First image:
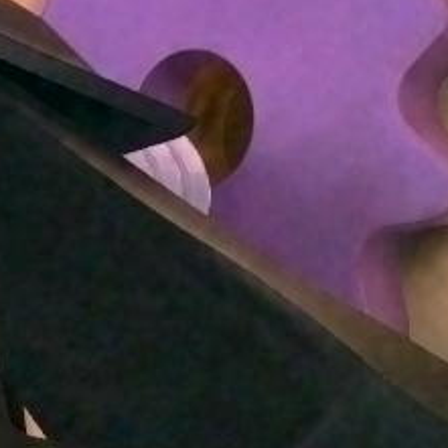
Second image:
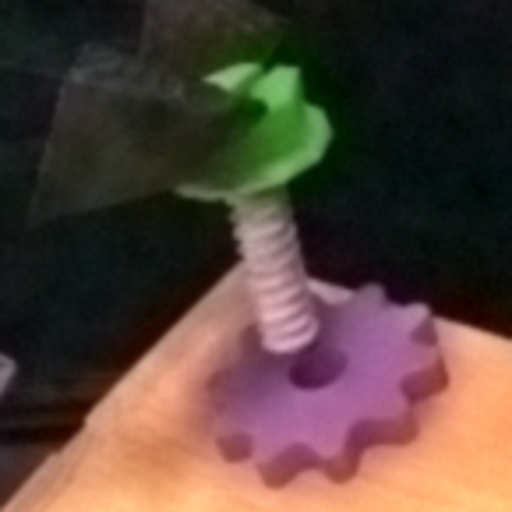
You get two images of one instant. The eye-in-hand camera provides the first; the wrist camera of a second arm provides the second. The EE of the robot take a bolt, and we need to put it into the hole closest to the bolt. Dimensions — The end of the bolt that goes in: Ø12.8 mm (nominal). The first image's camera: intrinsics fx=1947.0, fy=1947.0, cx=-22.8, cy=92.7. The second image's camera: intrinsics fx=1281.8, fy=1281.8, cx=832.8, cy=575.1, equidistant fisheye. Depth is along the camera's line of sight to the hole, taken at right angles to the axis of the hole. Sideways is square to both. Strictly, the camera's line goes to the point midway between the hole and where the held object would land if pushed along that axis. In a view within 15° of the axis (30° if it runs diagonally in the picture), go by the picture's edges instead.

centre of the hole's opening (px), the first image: [190, 119]
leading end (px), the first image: [171, 188]
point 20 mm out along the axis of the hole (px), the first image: [70, 108]
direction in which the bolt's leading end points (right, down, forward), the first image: [0.69, 0.08, 0.72]
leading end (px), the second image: [289, 342]
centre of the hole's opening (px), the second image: [318, 367]
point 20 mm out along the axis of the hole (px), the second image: [290, 296]
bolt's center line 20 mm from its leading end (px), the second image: [269, 265]
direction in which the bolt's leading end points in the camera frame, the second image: [-0.07, 0.66, 0.75]
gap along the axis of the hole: 5 mm
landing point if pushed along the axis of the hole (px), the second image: [296, 359]
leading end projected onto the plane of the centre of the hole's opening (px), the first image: [201, 189]
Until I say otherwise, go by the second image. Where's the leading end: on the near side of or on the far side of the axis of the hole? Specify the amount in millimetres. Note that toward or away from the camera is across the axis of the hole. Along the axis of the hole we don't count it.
far side, 5 mm
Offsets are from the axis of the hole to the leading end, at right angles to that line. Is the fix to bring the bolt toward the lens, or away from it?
Toward the lens, 5 mm.
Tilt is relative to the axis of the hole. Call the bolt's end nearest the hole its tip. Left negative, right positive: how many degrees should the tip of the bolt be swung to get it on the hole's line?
6°
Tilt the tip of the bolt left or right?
Right
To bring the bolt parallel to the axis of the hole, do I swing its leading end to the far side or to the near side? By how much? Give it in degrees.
far side, 1°
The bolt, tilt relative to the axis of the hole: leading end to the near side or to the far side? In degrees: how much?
near side, 1°
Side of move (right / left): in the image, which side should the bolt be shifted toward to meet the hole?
Right
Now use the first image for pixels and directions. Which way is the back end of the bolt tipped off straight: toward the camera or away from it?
The back end is tipped away from the camera.
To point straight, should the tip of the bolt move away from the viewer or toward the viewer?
away
